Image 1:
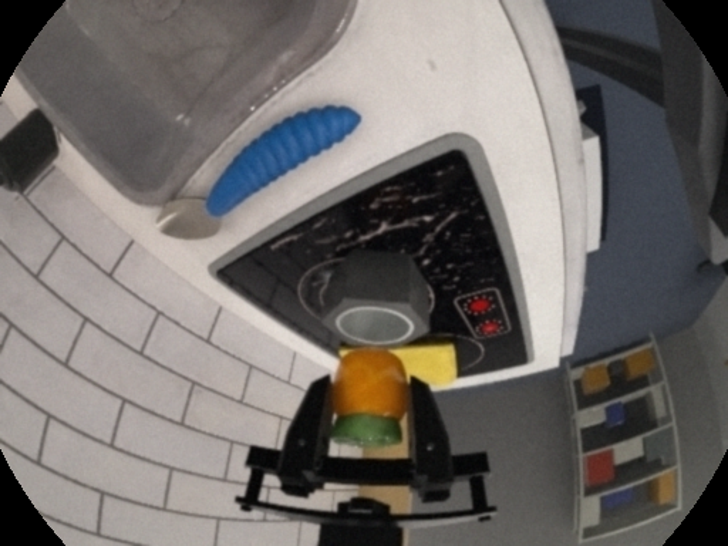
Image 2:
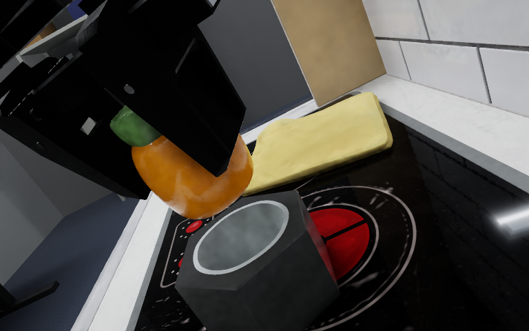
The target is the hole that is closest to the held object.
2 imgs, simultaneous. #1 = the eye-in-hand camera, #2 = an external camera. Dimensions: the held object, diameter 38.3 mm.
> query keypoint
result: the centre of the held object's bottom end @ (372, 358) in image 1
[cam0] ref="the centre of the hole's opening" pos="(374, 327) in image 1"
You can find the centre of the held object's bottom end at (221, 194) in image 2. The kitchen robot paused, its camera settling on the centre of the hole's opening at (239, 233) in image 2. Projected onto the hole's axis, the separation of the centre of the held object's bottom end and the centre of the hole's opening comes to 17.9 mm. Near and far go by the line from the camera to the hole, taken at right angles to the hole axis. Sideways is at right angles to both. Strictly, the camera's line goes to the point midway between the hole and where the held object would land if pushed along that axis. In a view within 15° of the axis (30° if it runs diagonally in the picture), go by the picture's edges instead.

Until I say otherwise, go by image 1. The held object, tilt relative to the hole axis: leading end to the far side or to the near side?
far side

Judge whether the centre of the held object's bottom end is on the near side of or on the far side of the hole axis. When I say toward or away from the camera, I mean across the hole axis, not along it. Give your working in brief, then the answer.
Image 1: leading end at (372, 358), hole at (374, 327)
Image 2: leading end at (221, 194), hole at (239, 233)
Let g be the gap along the axis, d the offset away from image 1's camera, and s the offset to the right in image 1
s ≈ 0.3 mm
In image 1 it looks 17.2 mm out along the axis: 0.89 g + 0.47 d = 17.2
In image 2 it looks 2.0 mm across the axis (right is positive): 0.75 d - 0.66 s = 2.0
Solving: g = 17.8 mm, d = 2.9 mm
Final answer: far side

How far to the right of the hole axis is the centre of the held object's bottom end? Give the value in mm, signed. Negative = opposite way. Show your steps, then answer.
Leading end at (372, 358), hole at (374, 327)
Gap along the axis ≈ 17.9 mm
Pushed straight in, it lands at (374, 329)
Its miss has a component of 0.5 px right
Scale that way ≈ 1.77 px/mm
Offset = 0.5 / 1.77 = 0.3 mm
Final answer: +0.3
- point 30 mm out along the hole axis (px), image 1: (370, 378)
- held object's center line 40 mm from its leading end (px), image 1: (367, 431)
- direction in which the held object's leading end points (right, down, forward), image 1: [0.07, -0.71, 0.70]
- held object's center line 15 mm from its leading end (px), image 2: (199, 165)
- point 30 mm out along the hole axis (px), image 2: (202, 173)
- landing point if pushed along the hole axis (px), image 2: (242, 229)
